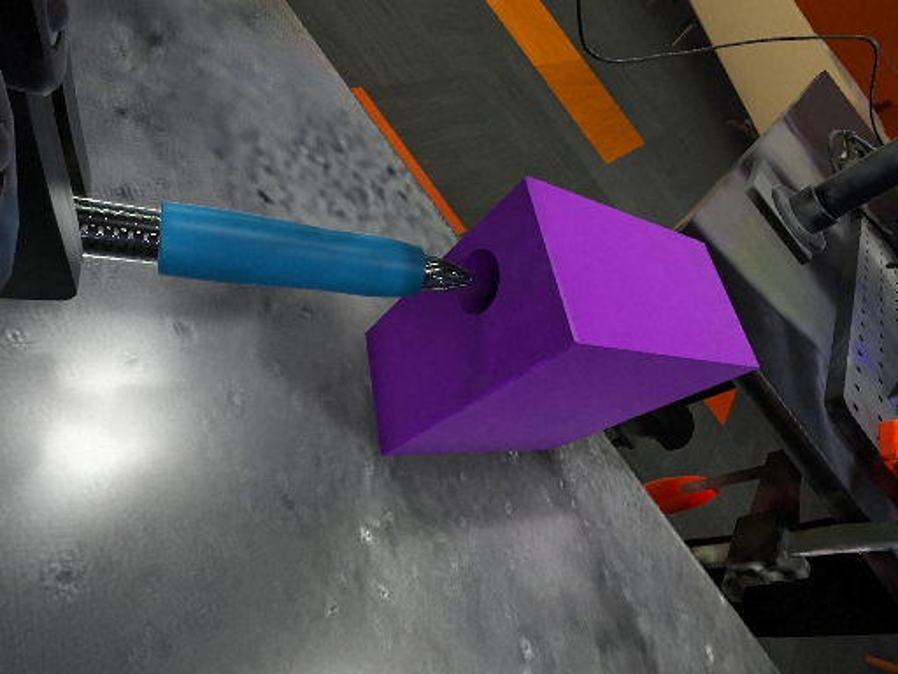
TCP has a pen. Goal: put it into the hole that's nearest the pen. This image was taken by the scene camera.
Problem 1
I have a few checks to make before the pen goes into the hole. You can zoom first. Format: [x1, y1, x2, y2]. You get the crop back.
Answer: [290, 140, 610, 460]
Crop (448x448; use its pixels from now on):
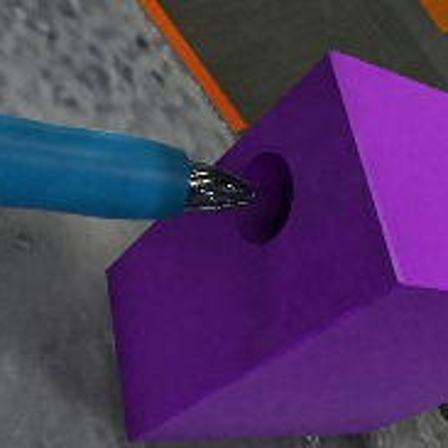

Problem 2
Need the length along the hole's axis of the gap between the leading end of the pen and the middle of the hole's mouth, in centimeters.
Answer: 0.21 cm

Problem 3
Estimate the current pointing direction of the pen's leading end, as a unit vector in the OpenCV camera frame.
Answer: [0.86, 0.05, 0.51]

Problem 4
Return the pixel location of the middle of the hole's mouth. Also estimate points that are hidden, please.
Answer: (262, 198)

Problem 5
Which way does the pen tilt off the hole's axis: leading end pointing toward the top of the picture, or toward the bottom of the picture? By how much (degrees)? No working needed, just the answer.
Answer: Up, 3.4 degrees

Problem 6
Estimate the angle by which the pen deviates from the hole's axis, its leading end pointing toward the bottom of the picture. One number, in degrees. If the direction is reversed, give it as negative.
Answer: -3.4

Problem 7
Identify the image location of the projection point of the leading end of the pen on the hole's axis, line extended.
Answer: (251, 196)

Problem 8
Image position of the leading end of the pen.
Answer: (250, 194)

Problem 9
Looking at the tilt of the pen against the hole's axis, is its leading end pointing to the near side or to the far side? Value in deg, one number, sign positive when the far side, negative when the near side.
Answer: -3.8

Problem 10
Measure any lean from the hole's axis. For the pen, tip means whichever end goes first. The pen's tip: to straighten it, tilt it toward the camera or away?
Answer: Away, by 3.8°.

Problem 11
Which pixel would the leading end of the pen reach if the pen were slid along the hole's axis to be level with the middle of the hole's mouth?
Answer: (261, 196)

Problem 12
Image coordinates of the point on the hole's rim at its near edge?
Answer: (291, 204)

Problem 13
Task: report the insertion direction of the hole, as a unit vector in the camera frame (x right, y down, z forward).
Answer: [0.81, 0.10, 0.58]
